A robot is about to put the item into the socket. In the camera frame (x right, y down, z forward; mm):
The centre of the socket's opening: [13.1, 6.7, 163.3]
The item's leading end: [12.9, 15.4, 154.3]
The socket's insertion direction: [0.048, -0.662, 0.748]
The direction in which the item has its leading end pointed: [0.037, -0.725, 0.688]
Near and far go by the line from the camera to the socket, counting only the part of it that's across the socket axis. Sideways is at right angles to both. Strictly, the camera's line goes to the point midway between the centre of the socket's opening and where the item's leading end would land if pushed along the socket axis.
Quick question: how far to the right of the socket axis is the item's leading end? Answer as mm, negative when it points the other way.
0

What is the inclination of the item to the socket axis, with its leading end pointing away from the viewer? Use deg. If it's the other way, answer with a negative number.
-5

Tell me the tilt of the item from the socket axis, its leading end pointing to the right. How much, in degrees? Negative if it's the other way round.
0

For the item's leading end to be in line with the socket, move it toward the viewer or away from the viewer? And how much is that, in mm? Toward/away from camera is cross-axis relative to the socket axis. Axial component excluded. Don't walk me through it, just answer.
toward, 1 mm
